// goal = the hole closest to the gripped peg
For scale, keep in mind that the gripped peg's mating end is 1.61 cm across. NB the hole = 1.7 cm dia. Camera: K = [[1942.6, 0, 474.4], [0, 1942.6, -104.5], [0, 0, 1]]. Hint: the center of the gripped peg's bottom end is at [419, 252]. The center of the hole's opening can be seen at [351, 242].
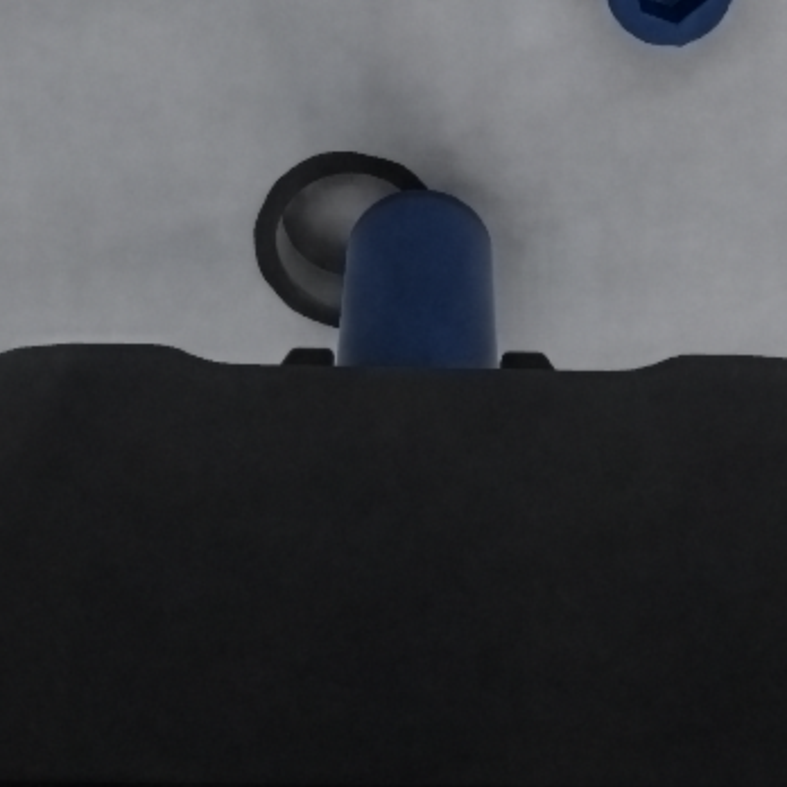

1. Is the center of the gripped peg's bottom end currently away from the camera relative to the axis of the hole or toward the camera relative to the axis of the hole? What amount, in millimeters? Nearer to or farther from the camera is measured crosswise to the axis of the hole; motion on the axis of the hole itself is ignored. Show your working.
Leading end at [419, 252], hole at [351, 242]
Gap along the axis ≈ 5.3 mm
Pushed straight in, it lands at [420, 230]
Its miss has a component of 15.0 px toward the camera
Scale that way ≈ 8.01 px/mm
Offset = 15.0 / 8.01 = 1.9 mm
So: toward, 1.9 mm
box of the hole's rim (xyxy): [276, 172, 427, 309]
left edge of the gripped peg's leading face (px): [347, 248]
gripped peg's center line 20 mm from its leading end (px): [417, 347]
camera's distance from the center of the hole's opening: 22.4 cm
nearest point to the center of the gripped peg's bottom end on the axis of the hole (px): [349, 264]
